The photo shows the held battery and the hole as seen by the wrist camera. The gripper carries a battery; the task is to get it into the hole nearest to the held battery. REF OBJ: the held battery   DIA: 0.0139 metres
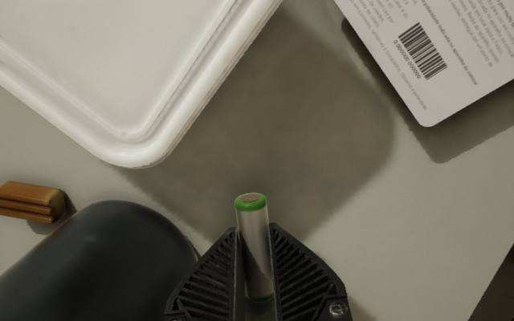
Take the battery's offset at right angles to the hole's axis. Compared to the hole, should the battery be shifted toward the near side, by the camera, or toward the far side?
Toward the near side, 3.6 mm.
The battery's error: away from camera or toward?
Away from the camera.
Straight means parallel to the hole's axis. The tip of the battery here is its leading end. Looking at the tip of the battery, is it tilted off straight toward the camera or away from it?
Toward
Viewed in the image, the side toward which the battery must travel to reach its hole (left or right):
Left
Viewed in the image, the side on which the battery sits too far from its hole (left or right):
Right
